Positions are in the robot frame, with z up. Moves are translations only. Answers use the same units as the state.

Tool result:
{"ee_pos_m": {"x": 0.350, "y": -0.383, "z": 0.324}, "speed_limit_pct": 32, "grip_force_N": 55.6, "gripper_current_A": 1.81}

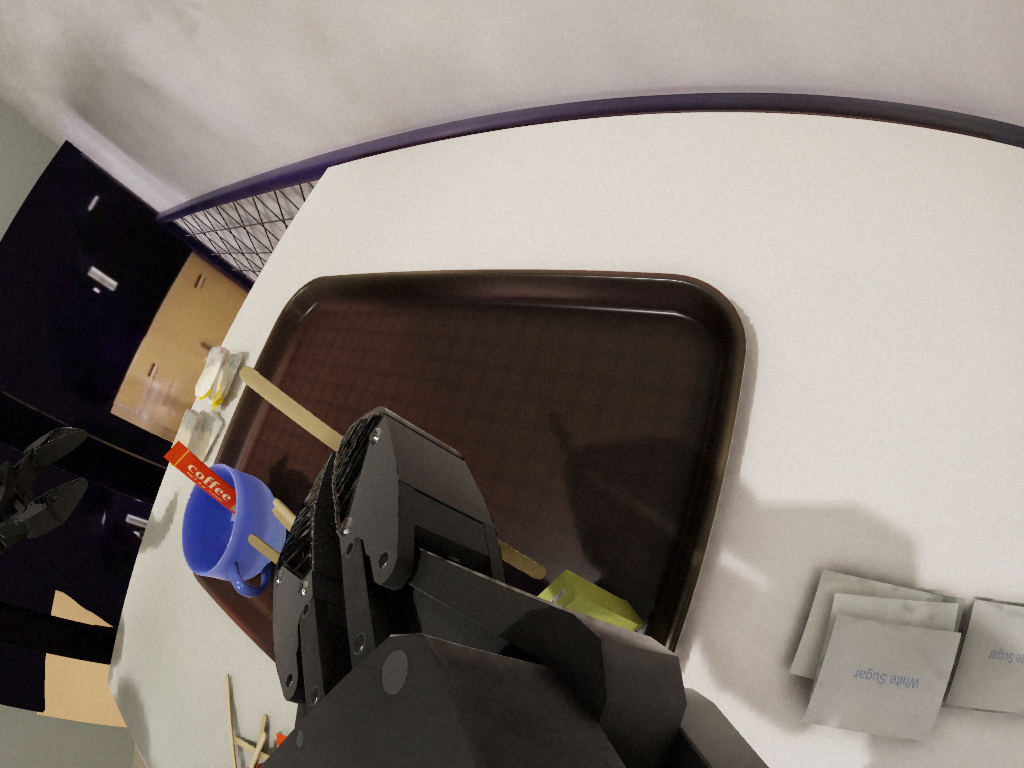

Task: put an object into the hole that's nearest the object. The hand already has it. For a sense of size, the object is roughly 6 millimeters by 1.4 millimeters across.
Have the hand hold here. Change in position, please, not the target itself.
{"x": 0.000, "y": 0.000, "z": 0.000}
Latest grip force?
55.6 N
